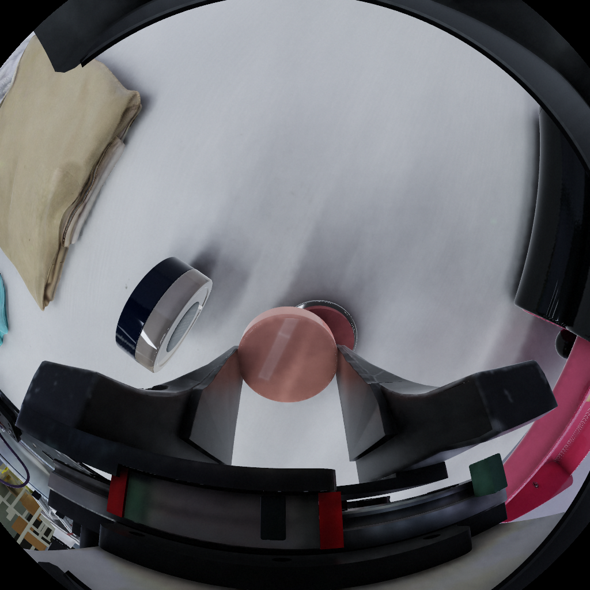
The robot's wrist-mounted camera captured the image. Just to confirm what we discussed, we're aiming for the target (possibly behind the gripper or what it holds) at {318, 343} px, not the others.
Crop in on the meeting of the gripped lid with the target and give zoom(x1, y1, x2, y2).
zoom(160, 240, 400, 480)
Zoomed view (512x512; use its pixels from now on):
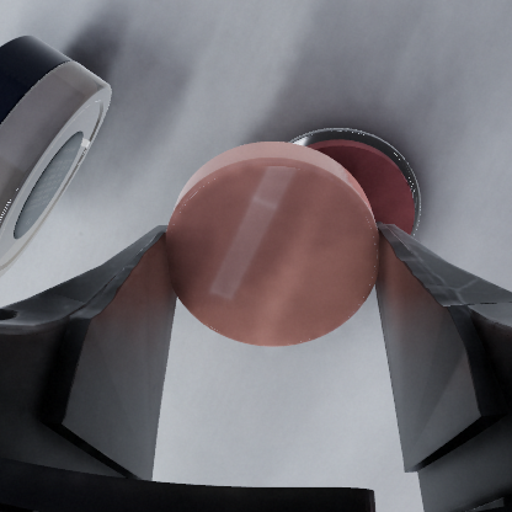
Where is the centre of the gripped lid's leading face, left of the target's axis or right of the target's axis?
Left
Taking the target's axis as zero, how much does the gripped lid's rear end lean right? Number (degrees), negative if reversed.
0
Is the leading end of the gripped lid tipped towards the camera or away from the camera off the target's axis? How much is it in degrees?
0 degrees
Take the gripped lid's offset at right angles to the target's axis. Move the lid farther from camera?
Yes
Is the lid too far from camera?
No
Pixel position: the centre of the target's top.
(337, 220)
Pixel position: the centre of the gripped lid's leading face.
(272, 238)
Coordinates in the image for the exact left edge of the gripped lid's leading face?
(172, 245)
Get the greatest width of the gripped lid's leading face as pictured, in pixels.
203 px
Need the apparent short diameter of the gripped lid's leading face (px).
179 px
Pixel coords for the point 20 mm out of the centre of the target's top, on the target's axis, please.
(344, 252)
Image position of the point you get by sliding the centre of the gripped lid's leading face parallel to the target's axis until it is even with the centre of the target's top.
(274, 211)
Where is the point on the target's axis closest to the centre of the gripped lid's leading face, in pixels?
(343, 248)
